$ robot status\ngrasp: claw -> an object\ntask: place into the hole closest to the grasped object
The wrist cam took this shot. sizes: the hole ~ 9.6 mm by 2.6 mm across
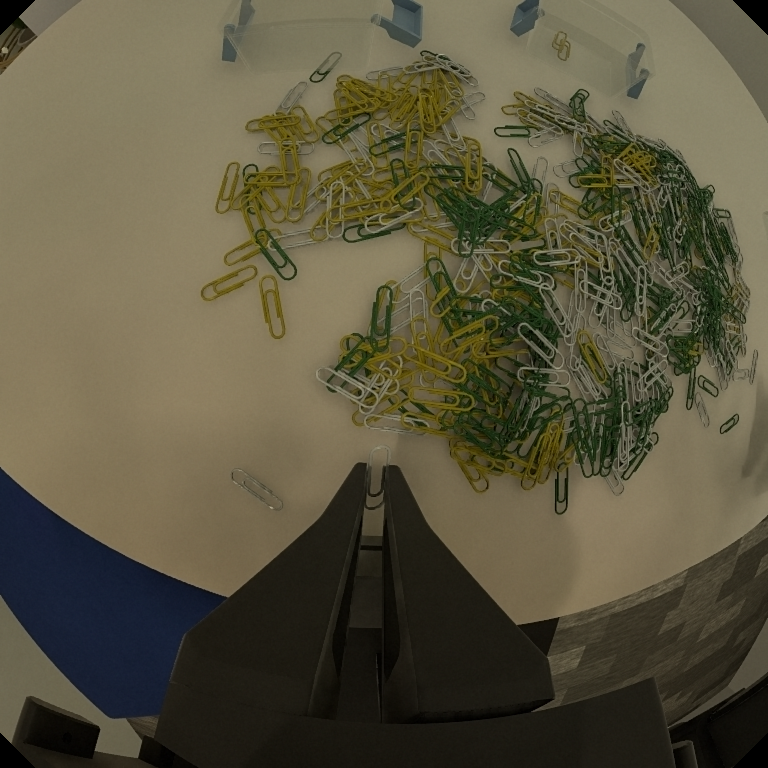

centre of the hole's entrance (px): (369, 547)
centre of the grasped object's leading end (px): (374, 509)
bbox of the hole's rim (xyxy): [355, 545, 382, 550]
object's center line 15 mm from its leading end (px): (376, 479)
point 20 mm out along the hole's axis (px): (372, 507)
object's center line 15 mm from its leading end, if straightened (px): (376, 474)
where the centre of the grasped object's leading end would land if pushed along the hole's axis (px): (371, 540)
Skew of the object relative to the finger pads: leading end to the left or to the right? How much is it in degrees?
0°
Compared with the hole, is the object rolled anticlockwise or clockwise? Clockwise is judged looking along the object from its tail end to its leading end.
anticlockwise
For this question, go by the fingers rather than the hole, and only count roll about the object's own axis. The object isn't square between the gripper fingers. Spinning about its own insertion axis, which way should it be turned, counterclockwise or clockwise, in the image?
clockwise
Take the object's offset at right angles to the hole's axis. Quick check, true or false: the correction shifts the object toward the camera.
True
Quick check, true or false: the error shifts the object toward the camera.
False
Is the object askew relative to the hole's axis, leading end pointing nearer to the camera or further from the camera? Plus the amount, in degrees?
10° further
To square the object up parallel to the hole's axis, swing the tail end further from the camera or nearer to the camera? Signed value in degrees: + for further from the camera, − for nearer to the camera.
10
